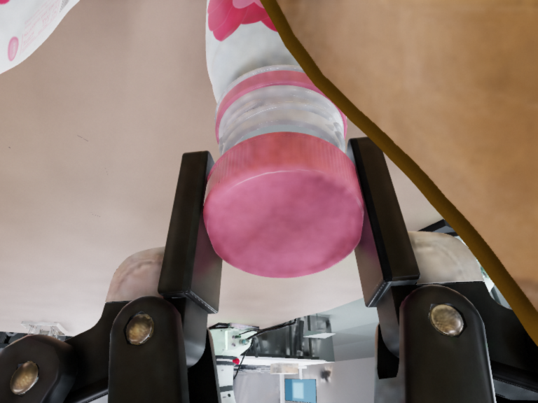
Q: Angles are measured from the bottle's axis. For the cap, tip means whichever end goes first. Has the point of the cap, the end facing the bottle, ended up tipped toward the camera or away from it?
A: Away from it
